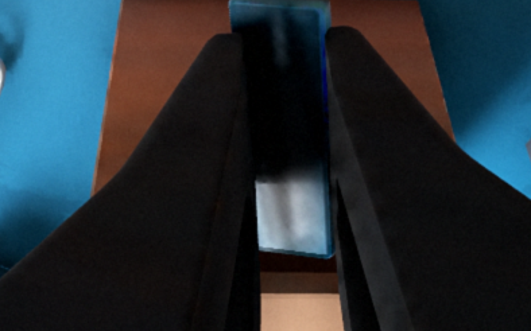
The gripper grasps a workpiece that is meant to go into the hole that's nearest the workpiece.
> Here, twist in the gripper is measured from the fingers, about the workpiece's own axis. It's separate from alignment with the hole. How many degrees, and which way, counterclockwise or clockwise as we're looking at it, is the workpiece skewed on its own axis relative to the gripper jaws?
18 degrees clockwise
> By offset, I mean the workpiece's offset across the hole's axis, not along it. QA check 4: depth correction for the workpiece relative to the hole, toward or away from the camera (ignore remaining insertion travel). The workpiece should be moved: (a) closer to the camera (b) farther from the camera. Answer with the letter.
b
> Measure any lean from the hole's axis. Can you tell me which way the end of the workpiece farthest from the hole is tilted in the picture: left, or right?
Left
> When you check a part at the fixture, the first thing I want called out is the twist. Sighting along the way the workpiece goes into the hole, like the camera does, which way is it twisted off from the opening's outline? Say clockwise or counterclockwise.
clockwise
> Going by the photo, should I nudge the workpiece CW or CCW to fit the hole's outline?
Nudge it 18° CCW.
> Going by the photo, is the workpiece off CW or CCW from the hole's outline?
It's off 18° CW.
